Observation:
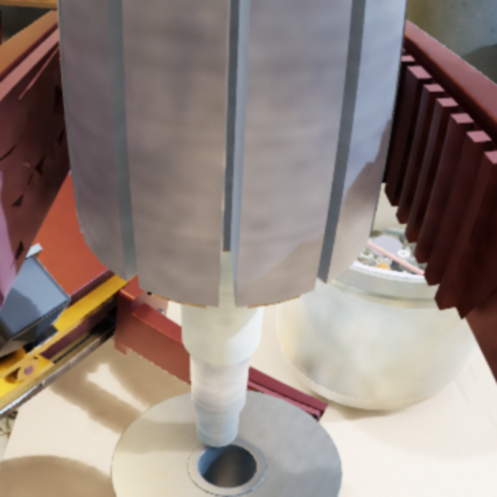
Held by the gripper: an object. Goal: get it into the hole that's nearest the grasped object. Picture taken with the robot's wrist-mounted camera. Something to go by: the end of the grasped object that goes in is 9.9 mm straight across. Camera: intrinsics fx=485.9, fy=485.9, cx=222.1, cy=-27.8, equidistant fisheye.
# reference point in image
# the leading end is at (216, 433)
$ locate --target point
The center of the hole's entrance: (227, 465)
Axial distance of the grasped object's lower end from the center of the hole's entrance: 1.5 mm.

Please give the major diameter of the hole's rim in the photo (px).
58 px

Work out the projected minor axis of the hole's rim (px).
43 px

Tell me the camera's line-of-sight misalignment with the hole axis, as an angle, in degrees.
28°

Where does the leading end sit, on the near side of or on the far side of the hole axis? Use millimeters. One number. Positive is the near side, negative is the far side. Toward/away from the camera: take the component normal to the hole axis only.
-9.7

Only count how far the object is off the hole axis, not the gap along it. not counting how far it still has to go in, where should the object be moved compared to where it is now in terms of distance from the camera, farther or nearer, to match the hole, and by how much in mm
nearer, 9.7 mm

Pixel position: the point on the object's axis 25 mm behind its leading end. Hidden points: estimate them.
(218, 386)

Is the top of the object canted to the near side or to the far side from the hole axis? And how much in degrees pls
near side, 5°

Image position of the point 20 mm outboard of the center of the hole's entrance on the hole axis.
(231, 427)

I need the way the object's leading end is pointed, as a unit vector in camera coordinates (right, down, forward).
[-0.02, 0.99, 0.15]

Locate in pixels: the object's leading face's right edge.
(237, 434)

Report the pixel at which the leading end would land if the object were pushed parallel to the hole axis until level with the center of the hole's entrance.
(216, 435)

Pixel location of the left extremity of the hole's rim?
(198, 463)

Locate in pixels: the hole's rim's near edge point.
(225, 487)

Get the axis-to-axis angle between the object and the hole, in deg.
5°
